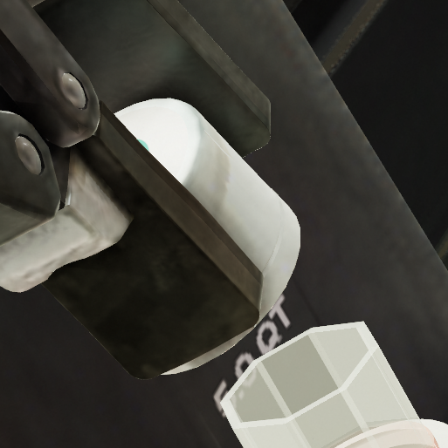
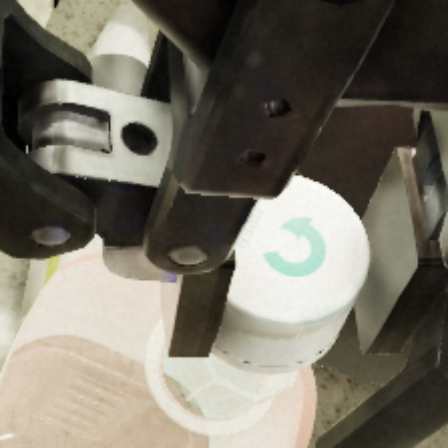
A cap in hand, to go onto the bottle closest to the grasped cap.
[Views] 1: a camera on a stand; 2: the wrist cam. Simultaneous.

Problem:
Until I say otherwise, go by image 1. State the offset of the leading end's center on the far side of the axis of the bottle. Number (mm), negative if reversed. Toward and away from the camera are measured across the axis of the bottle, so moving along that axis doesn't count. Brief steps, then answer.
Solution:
Image 1: leading end at (211, 286), bottle at (299, 374)
Image 2: leading end at (264, 300), bottle at (252, 343)
Let g be the gap along the axis, d the offset away from image 1's camera, and s the offset to the right in image 1
s ≈ -4.5 mm
In image 1 it looks 16.5 mm out along the axis: 0.91 g + 0.42 d = 16.5
In image 2 it looks 6.6 mm out along the axis: 0.47 g + 0.87 d - 0.18 s = 6.6
Solving: g = 20.1 mm, d = -4.2 mm
=> -4.2
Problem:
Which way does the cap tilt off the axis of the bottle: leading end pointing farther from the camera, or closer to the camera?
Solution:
Farther
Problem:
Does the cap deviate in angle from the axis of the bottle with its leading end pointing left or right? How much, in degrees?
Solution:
11° right
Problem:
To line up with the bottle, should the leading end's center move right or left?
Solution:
Right
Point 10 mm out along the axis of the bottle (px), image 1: (266, 317)
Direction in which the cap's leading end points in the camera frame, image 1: [0.54, 0.61, 0.58]
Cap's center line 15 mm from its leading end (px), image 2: (277, 264)
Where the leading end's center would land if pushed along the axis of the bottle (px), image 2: (227, 330)
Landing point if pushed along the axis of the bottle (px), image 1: (278, 400)
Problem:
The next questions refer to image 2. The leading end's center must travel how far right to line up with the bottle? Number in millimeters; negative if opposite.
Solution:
+5.7
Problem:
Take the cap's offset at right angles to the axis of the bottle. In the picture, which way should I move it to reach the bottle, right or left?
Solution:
right
